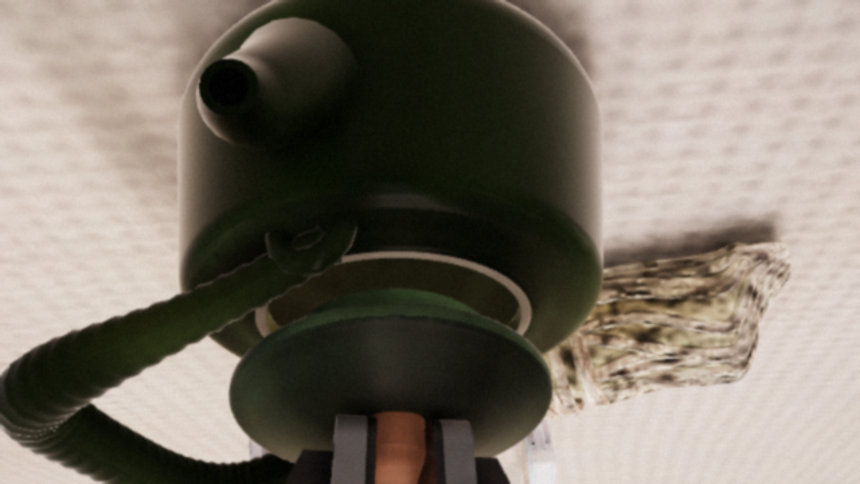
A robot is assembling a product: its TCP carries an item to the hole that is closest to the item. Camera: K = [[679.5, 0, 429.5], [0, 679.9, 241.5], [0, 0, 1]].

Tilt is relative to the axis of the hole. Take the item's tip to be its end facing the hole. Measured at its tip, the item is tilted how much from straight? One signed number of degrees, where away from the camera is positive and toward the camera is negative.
+9.1°
